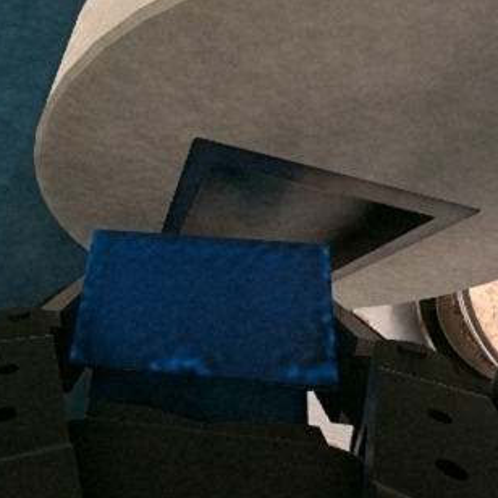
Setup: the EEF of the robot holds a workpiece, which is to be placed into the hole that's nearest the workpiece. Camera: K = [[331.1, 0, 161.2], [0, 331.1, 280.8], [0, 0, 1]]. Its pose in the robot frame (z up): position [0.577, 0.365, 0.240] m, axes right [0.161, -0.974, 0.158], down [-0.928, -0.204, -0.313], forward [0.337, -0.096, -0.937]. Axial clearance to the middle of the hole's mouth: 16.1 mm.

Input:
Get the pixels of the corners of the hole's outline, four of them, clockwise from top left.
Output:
(212, 161), (437, 217), (305, 286), (168, 256)
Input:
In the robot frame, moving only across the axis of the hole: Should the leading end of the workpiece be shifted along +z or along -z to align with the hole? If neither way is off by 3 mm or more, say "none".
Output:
+z
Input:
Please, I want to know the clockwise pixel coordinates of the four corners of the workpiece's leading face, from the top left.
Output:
(92, 228), (330, 244), (269, 306), (127, 294)
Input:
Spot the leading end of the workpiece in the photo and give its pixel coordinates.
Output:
(201, 276)
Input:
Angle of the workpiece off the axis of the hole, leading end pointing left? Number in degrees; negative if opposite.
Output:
+3
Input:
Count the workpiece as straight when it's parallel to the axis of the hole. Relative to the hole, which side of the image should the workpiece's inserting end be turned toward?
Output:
Right
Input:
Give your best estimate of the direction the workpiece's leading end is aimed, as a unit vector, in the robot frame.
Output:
[1.00, 0.06, 0.01]
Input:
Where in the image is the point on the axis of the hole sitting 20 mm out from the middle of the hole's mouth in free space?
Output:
(269, 293)
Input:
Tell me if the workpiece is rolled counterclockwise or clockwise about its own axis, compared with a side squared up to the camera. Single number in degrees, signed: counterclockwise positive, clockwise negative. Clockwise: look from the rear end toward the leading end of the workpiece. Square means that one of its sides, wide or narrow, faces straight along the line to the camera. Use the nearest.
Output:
-2
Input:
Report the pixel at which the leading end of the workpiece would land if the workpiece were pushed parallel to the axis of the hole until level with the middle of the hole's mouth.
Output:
(206, 236)
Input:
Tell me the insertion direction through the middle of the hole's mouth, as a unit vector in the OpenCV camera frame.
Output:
[0.16, -0.93, 0.34]
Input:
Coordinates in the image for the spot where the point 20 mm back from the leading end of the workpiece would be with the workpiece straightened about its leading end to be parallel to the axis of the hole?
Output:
(194, 331)
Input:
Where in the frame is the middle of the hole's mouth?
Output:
(271, 241)
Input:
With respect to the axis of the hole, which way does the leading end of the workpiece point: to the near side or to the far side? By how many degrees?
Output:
2° to the near side
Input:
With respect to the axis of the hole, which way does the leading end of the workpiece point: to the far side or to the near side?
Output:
near side
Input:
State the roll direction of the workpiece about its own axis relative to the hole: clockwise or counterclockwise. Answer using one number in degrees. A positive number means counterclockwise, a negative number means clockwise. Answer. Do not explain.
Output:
+12
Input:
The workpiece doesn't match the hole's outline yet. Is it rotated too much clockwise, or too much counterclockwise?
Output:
It's rotated too much counterclockwise.
